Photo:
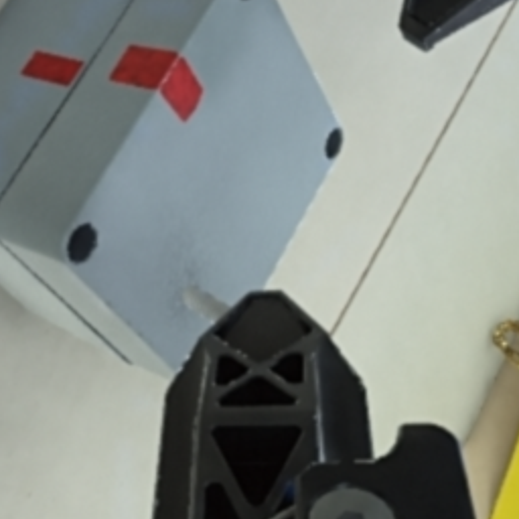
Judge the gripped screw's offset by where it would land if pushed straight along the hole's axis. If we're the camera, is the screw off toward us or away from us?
away from us

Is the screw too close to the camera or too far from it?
Too far

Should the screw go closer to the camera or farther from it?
Closer

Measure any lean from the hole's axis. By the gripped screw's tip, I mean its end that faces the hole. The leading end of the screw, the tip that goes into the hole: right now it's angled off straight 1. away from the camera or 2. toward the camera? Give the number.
1

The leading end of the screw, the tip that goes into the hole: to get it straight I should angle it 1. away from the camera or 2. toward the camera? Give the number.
2

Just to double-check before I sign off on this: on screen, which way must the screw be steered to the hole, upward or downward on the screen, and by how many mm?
Upward, 1.0 mm

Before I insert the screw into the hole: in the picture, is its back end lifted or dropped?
Dropped

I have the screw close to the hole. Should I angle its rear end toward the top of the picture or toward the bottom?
Top

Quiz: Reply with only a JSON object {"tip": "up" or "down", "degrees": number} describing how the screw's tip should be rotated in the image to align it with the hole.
{"tip": "down", "degrees": 8.3}
